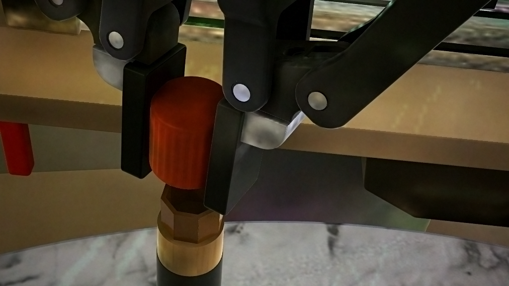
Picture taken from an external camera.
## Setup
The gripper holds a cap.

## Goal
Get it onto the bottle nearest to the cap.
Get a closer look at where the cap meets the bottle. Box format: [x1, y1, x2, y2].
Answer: [120, 60, 300, 240]
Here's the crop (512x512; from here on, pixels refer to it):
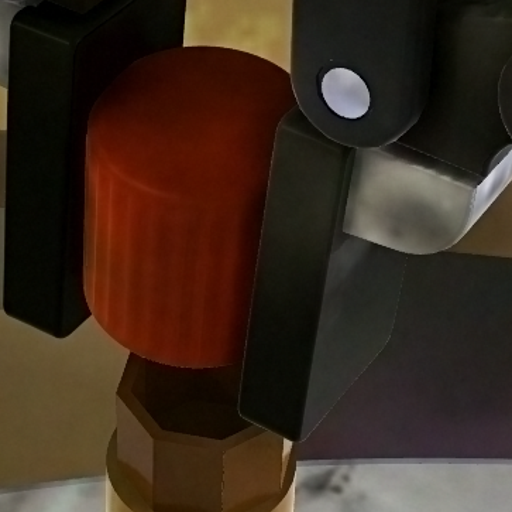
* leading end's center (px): (195, 281)
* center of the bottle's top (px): (207, 381)
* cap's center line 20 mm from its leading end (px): (198, 137)
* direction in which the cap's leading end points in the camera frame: [-0.08, 0.69, 0.72]
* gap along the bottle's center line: 9 mm
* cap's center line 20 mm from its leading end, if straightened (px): (198, 131)
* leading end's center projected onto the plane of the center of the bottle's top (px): (193, 345)
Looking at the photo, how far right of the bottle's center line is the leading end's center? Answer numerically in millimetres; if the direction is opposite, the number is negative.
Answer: -1
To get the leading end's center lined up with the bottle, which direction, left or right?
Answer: right
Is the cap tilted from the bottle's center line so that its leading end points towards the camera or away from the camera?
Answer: away
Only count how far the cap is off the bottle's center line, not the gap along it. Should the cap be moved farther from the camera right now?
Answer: No
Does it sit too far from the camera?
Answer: Yes.
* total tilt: 3°
